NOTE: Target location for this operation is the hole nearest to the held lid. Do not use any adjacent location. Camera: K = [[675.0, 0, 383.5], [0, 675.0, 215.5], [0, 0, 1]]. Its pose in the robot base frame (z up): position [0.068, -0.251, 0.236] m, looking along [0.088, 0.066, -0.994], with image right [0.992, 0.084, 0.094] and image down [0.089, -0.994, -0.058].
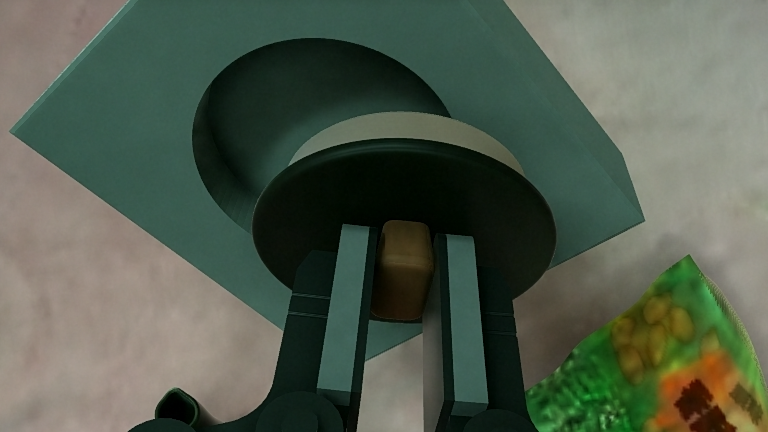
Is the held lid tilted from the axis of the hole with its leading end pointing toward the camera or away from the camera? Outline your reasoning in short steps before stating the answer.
If it were straight, the held lid would be seen about 39° from end-on
It's seen about 51° from end-on
Its rear end leans 51 - 39 = 12° away from the camera, so its leading end points toward the camera
Answer: toward
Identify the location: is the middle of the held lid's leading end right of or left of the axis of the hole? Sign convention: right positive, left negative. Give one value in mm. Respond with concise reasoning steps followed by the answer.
Leading end at (404, 198), hole at (326, 163)
Gap along the axis ≈ 20.2 mm
Pushed straight in, it lands at (408, 144)
Its miss has a component of 78.6 px right
Scale that way ≈ 4.18 px/mm
Offset = 78.6 / 4.18 = 18.8 mm
Answer: 18.8
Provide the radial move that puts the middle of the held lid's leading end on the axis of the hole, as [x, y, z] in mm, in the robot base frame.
[-18.9, -5.4, -7.3]
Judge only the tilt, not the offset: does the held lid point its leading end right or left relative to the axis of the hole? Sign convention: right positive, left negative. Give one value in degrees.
-2
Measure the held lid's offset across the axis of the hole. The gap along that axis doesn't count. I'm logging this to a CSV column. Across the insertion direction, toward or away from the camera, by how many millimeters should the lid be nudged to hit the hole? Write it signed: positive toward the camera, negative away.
-9.3
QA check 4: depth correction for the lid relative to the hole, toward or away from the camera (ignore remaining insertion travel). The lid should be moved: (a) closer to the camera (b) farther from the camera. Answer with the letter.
b
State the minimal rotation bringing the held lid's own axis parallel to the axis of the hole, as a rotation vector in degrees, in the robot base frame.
[-12, -1, -2]
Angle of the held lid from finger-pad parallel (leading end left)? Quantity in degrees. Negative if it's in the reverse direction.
0
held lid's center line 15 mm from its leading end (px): (401, 256)
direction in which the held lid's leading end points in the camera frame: [0.06, -0.79, 0.61]
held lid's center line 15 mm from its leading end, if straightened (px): (401, 245)
